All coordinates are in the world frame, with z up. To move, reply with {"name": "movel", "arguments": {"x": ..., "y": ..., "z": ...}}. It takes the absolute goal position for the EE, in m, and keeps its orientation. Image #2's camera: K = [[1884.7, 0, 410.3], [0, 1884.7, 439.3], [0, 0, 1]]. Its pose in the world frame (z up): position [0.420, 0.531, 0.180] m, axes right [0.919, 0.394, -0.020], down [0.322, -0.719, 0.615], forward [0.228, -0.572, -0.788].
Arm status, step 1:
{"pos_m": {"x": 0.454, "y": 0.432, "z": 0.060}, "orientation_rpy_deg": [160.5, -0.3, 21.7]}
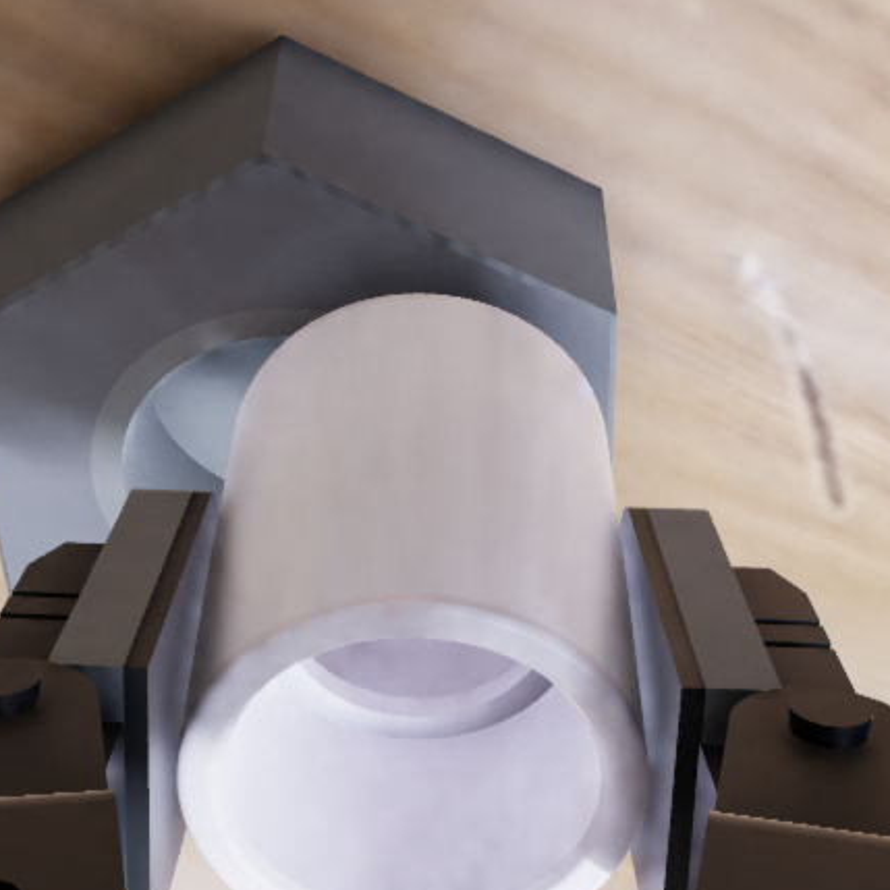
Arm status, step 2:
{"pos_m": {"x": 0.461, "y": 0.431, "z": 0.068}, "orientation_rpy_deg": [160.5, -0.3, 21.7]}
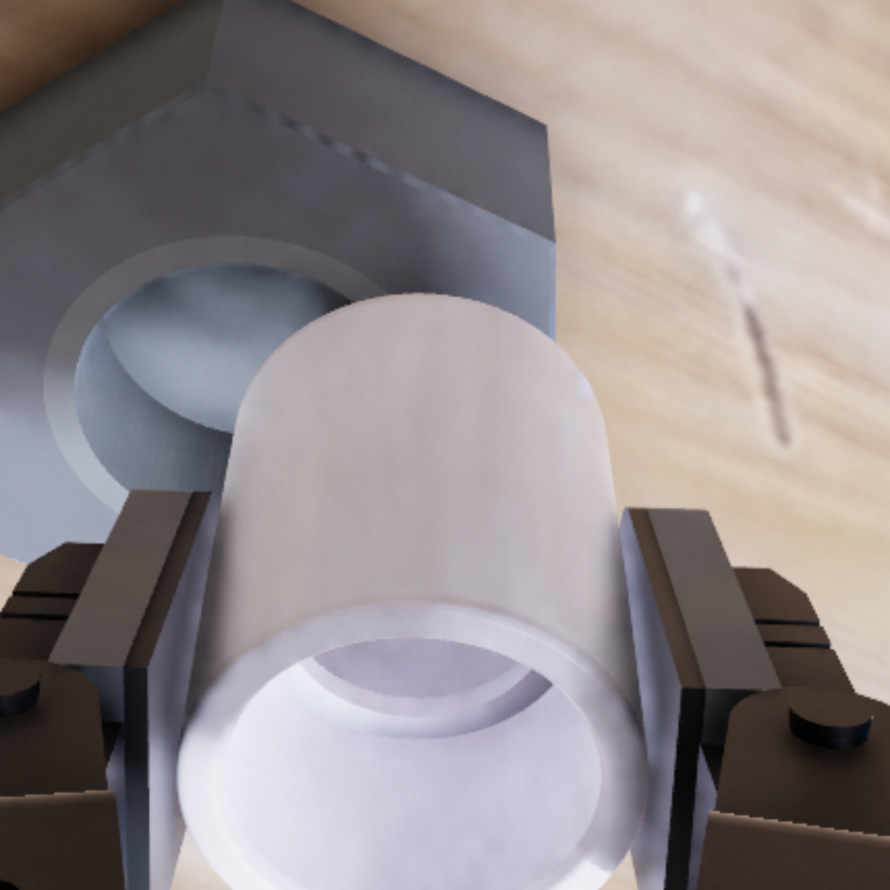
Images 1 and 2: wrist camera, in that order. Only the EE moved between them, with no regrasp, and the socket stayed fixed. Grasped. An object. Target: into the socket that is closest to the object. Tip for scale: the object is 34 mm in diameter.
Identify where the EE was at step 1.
{"x": 0.454, "y": 0.432, "z": 0.060}
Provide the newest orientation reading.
[160.5, -0.3, 21.7]
